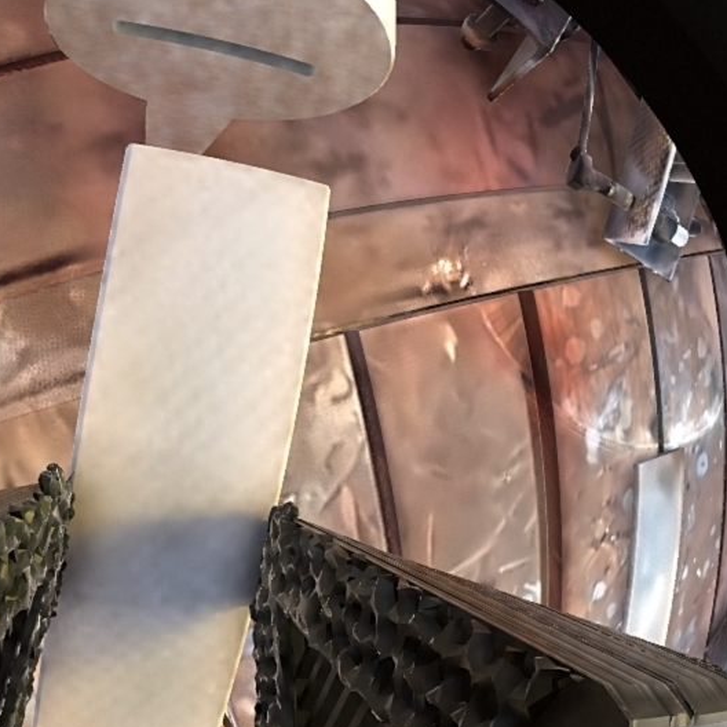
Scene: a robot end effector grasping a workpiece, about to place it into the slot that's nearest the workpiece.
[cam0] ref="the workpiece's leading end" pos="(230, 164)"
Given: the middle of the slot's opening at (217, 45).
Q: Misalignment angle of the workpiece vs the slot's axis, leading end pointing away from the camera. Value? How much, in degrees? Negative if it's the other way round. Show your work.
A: If it were straight, the workpiece would be seen about 68° from end-on
It's seen about 67° from end-on
Its tail end leans 68 - 67 = 1° nearer to the camera, so its leading end points further from the camera
Answer: 1
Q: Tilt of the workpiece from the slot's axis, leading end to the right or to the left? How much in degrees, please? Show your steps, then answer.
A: Leading end at (230, 164)
50 mm back along its center line: (184, 441)
If it were straight, that would be at (186, 441)
The difference has a component of 2.0 px to the left
At about 5.86 px/mm, that's 2.0 / 5.86 = 0.3 mm
Its tail end leans asin(0.3 / 50) = 0° that way
Answer: 0 deg
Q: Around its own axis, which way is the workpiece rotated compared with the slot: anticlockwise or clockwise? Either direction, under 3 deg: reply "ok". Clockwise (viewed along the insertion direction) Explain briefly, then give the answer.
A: Across its leading end, its midline runs from (128, 145) to (328, 188)
Matched to the slot, that would run from (128, 142) to (326, 190)
So it's rolled about 4° anticlockwise
Answer: anticlockwise
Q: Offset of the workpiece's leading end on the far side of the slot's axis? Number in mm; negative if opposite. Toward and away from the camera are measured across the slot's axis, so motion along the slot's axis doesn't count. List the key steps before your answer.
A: Leading end at (230, 164), slot at (217, 45)
Gap along the axis ≈ 23.2 mm
Pushed straight in, it lands at (245, 58)
Its miss has a component of 7.7 px further from the camera
Scale that way ≈ 2.72 px/mm
Offset = 7.7 / 2.72 = 2.8 mm
Answer: 2.8
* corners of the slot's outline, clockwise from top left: (112, 19), (321, 67), (312, 78), (111, 32)
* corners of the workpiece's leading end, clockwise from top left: (128, 142), (331, 185), (326, 190), (128, 148)
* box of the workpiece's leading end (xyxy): [128, 142, 331, 190]
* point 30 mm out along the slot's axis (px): (195, 188)
